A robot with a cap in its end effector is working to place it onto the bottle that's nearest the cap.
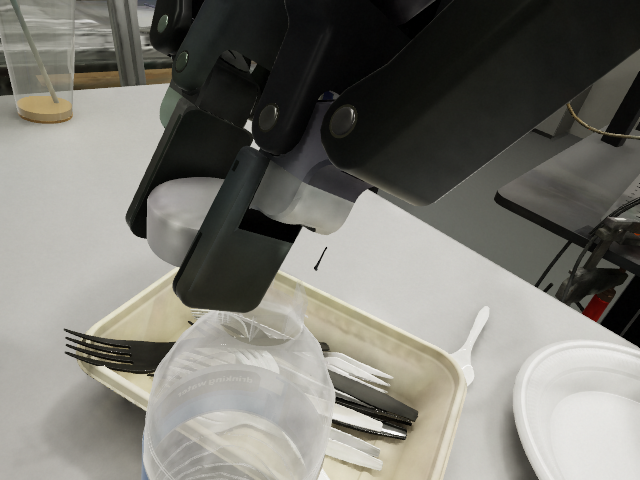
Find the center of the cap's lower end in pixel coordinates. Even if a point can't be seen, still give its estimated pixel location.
[207, 241]
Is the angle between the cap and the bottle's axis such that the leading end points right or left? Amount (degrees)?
right, 1°
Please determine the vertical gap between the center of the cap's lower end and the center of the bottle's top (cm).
1.23 cm
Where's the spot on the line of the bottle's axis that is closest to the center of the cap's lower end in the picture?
[272, 254]
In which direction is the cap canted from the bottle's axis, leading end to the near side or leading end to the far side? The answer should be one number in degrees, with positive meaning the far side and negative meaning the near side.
-3
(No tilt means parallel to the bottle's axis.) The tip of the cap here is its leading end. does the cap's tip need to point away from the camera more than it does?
yes
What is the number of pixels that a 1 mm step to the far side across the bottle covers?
2.3
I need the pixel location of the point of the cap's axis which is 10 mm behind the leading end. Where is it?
[209, 207]
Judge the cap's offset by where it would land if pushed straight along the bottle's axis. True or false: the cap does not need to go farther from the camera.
True
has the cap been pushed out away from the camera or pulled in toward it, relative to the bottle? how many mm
pushed out away from the camera, 1.6 mm
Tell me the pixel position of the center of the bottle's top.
[266, 290]
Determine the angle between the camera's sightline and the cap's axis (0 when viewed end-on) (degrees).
58°
